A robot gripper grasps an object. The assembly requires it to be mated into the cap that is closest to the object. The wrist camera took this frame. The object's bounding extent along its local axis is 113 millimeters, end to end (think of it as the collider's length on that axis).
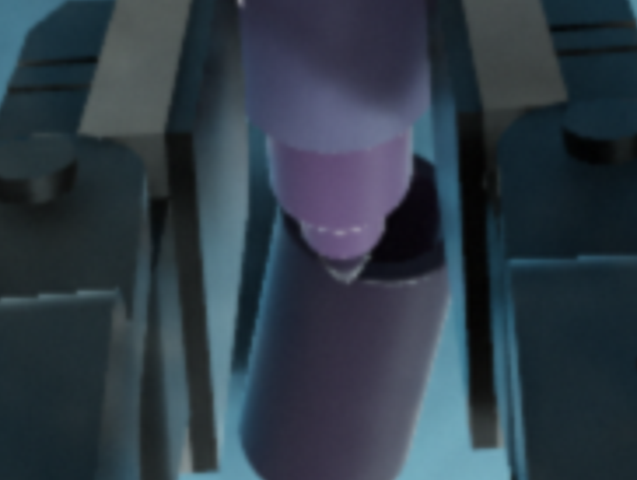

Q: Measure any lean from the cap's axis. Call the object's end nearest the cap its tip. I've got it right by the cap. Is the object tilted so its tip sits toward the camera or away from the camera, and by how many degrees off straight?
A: Tip away from the camera, 7°
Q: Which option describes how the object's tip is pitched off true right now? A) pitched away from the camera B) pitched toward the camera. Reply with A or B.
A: A
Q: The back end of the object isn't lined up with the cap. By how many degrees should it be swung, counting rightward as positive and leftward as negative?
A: +9°
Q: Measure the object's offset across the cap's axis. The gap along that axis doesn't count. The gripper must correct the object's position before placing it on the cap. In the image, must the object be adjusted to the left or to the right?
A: To the right
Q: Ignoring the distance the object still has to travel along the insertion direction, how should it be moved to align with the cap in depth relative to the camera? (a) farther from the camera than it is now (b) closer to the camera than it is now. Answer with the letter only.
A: a
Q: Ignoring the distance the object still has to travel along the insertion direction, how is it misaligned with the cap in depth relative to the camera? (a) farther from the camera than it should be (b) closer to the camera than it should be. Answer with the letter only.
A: b
